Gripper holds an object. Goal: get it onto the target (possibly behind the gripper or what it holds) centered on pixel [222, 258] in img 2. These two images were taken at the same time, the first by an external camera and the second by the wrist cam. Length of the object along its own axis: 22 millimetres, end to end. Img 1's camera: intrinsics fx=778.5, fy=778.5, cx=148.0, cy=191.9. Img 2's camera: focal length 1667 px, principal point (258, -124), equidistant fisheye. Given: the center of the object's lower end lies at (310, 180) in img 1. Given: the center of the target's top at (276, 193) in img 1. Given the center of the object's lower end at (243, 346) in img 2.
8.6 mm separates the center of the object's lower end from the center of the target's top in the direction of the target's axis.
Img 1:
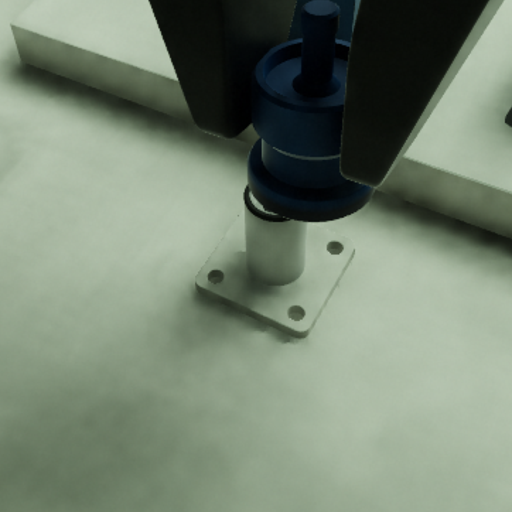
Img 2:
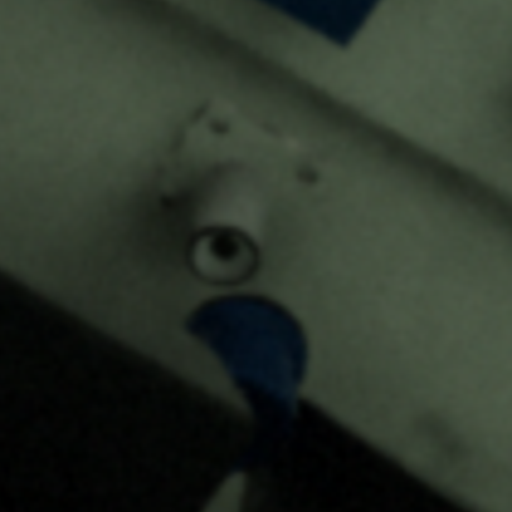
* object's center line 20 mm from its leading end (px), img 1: (319, 27)
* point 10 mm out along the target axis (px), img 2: (211, 311)
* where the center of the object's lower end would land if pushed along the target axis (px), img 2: (251, 300)
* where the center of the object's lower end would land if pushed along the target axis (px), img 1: (307, 227)
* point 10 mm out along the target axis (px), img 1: (277, 138)

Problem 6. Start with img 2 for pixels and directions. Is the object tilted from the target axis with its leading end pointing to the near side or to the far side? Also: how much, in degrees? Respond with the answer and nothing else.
far side, 6 degrees
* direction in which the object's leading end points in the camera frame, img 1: [0.10, 0.73, 0.67]
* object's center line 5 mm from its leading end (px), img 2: (239, 371)

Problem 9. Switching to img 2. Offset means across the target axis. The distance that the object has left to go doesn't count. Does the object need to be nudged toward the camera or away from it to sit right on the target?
Toward it

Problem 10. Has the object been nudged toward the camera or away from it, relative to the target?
Away from it
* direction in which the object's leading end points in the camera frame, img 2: [0.09, -0.28, 0.96]

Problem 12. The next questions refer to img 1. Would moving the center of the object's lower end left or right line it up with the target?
left

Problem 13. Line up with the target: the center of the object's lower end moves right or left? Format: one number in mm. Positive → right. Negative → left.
-4
